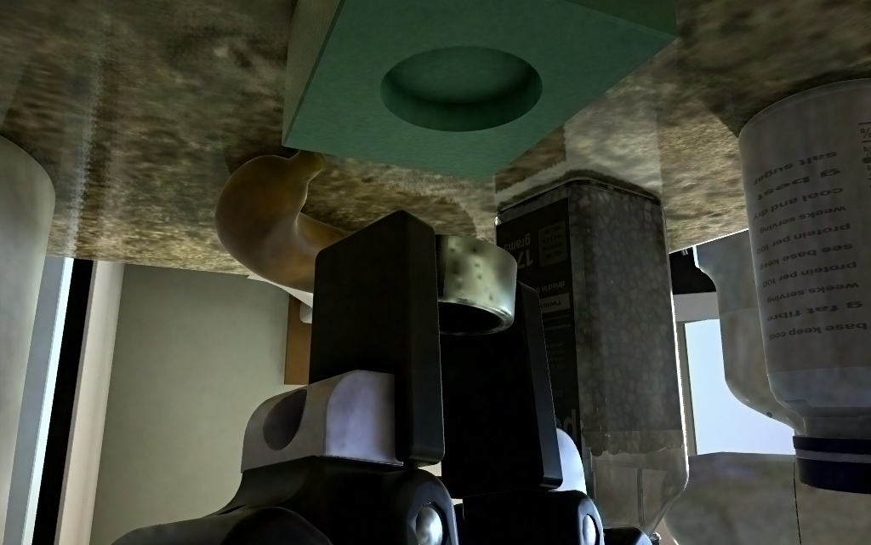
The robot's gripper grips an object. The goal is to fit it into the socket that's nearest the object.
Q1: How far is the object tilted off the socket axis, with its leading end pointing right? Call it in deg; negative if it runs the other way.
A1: 6
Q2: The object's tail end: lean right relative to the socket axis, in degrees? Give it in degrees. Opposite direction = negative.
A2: -6
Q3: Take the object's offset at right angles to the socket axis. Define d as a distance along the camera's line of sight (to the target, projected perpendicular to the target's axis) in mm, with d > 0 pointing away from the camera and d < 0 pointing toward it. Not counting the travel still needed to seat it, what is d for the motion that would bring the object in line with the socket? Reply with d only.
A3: -4.5
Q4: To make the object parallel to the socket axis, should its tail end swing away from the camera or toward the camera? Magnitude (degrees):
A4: Away, 6°
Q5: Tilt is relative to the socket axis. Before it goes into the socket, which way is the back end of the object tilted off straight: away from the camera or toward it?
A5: The back end is tilted 6° toward the camera.
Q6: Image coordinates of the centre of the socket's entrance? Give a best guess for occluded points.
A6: (460, 94)
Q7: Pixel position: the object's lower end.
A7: (450, 260)
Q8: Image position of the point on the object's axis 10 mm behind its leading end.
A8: (445, 313)
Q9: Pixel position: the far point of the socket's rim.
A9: (460, 131)
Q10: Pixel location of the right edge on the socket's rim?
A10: (541, 93)
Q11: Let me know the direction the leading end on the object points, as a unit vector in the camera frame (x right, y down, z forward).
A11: [0.10, -0.94, 0.33]
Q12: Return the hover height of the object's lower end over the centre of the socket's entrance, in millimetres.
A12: 30.5 mm
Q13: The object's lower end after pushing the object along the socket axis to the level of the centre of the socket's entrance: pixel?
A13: (449, 106)
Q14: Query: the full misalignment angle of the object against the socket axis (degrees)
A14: 8°
